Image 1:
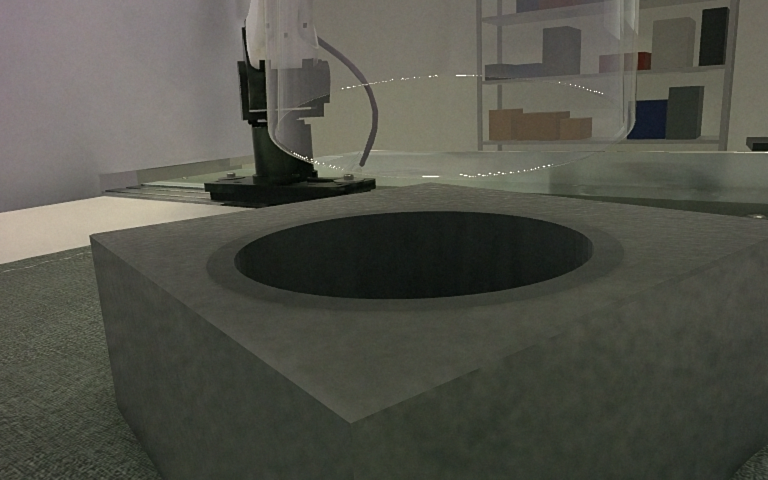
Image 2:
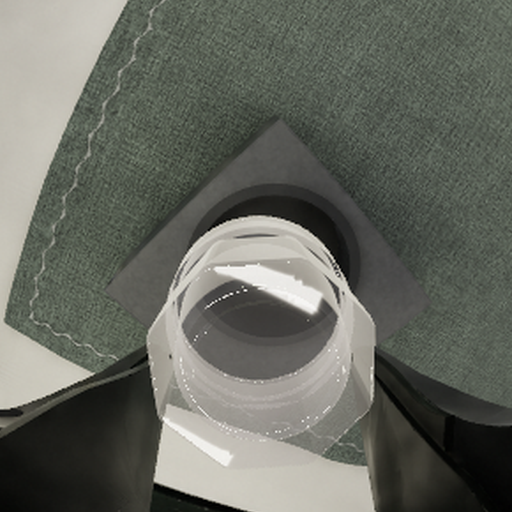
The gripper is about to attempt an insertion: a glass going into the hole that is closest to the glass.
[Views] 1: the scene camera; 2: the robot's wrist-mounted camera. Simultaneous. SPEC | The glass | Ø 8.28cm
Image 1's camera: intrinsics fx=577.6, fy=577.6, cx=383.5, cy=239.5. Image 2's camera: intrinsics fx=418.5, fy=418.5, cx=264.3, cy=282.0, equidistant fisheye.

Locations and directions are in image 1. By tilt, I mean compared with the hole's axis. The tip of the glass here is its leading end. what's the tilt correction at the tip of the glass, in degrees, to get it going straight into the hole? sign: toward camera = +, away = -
+14.7°
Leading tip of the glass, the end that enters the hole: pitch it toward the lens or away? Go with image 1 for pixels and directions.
Toward the lens
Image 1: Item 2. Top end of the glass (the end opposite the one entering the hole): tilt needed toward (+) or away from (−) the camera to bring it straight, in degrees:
-14.7°
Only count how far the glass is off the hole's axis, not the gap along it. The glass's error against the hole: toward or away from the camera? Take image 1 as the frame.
Away
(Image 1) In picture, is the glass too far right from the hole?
Yes
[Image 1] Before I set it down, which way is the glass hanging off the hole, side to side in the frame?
Right
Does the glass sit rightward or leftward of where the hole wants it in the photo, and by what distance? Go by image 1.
Rightward, 9.1 mm
